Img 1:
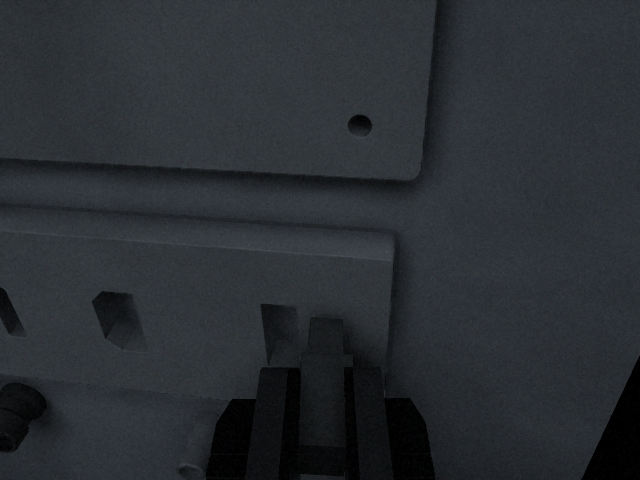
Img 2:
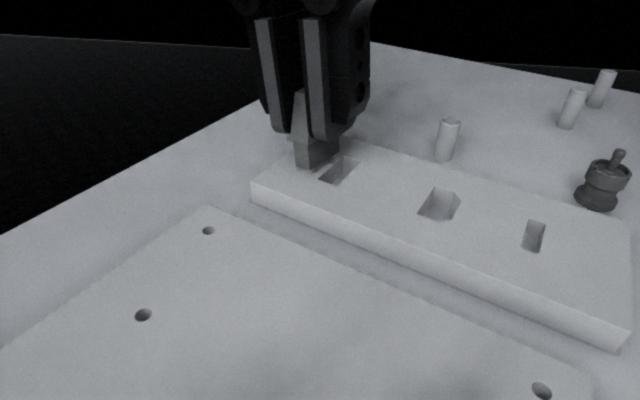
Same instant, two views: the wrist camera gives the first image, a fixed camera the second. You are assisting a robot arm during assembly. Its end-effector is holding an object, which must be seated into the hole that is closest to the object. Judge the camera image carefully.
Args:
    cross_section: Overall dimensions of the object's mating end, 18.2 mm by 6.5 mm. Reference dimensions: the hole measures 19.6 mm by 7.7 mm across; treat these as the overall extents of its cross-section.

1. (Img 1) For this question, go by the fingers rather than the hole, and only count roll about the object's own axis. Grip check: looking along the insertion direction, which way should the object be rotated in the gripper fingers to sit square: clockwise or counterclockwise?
Counterclockwise
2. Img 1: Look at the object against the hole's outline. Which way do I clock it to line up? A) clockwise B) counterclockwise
B
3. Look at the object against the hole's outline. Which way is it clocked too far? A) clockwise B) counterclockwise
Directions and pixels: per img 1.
A
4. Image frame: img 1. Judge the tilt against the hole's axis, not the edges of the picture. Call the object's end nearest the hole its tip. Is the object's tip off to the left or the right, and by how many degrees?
The left, 8.3°
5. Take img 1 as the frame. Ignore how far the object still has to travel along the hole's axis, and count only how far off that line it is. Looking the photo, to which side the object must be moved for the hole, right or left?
Left
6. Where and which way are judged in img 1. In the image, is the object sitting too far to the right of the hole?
Yes
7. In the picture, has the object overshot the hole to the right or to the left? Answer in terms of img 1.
It has overshot to the right.
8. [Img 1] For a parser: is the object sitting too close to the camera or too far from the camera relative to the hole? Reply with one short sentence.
It is too close to the camera.
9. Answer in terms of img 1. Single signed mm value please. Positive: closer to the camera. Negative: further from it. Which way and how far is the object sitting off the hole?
2
